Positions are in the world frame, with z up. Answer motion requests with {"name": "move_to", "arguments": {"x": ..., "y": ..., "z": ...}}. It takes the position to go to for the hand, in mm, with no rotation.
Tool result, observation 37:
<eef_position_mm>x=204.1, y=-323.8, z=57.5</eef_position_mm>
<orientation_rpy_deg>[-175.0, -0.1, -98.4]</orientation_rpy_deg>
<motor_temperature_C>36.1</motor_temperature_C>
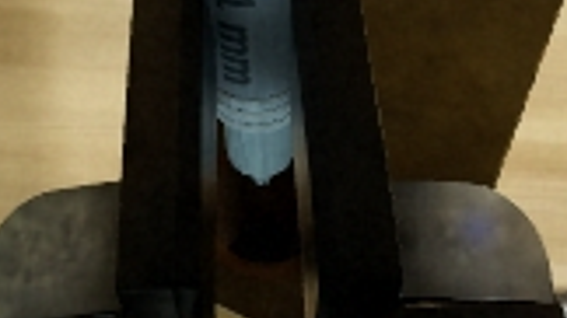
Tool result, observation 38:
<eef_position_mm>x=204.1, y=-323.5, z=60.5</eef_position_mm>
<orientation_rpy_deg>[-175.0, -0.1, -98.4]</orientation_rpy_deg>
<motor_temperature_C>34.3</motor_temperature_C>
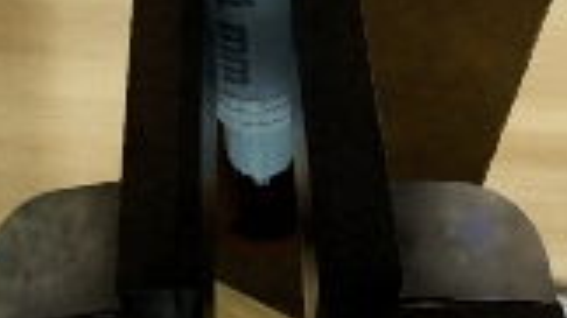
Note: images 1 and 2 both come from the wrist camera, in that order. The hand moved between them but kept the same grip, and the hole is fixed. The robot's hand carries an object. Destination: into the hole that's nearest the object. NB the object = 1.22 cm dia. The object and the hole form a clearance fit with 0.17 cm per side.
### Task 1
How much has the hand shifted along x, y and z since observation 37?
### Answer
x=0.0, y=0.3, z=3.0
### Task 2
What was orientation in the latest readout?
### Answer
[-175.0, -0.1, -98.4]
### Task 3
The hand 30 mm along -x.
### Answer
{"name": "move_to", "arguments": {"x": 174.1, "y": -323.5, "z": 60.5}}
